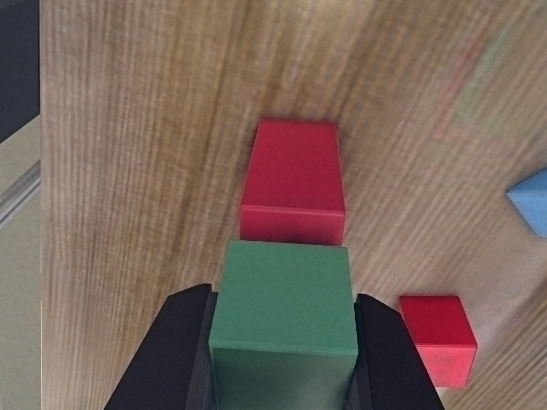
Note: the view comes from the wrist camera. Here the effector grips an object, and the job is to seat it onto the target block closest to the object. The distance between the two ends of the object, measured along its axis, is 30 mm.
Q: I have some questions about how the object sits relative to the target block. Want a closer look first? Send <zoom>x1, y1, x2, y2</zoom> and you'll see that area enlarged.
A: <zoom>190, 150, 450, 410</zoom>
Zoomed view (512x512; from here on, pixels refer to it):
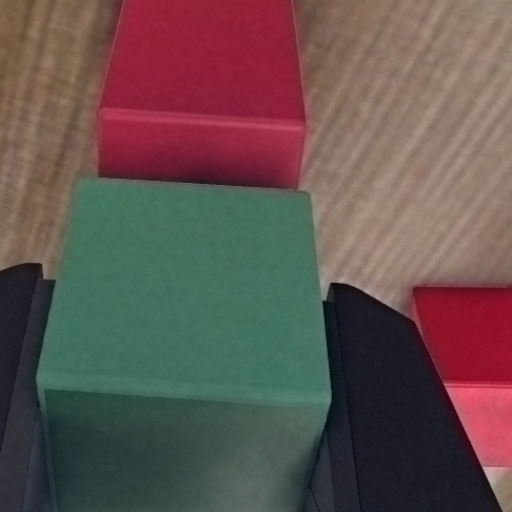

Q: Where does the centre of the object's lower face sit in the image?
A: (188, 258)

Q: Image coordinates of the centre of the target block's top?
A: (196, 200)

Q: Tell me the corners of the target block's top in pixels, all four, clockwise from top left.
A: (94, 110), (310, 123), (286, 279), (98, 266)

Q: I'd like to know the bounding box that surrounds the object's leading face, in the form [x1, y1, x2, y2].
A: [76, 172, 312, 332]

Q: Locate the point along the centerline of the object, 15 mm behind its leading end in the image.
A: (183, 352)

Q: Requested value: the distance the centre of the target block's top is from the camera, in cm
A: 12.5 cm

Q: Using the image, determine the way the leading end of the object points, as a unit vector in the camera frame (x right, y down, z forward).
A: [0.06, -0.62, 0.78]

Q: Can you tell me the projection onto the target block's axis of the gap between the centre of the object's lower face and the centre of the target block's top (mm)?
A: 11.1 mm

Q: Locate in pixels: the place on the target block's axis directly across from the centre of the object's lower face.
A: (193, 253)

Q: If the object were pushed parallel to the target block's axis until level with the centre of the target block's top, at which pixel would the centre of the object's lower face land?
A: (192, 204)

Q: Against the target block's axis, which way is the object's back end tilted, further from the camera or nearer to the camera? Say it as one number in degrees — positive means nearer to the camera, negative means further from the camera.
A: -4.8

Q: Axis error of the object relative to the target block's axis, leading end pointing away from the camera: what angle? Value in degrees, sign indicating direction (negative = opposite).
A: -4.8

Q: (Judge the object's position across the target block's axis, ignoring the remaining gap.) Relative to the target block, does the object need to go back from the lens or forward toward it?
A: Forward toward the lens, 0.9 mm.

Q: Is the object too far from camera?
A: Yes

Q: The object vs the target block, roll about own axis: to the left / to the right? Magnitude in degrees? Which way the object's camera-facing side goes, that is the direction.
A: right, 0.3°

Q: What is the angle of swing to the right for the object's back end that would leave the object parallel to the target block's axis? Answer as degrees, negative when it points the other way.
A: -0.5

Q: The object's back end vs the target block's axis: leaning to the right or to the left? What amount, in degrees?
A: right, 0.5°
